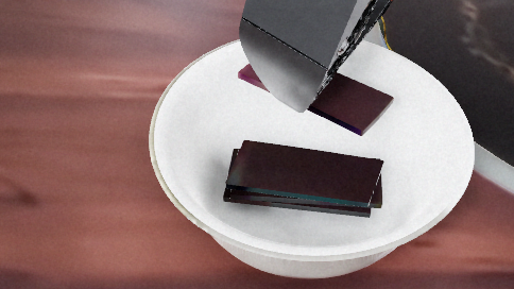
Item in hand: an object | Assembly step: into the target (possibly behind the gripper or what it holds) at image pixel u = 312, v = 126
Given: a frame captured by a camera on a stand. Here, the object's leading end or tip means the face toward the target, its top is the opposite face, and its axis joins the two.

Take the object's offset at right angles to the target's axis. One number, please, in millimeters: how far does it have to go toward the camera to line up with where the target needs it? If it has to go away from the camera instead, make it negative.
+16 mm
